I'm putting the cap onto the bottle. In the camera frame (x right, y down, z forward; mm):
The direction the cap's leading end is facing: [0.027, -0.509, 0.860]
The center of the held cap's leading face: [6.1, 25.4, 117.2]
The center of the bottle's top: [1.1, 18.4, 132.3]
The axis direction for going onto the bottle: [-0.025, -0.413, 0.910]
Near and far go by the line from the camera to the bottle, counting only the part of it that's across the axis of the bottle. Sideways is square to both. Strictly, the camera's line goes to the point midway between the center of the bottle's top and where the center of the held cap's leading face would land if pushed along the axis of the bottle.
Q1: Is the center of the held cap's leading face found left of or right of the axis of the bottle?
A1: Right
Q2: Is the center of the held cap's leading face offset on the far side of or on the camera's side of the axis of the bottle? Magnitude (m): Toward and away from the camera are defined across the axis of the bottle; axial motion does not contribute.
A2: Far side, 0.0005 m
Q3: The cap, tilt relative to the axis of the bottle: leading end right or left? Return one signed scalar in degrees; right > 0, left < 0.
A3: 4
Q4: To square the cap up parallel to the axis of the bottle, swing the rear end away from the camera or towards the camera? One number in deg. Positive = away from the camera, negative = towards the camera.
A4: -6
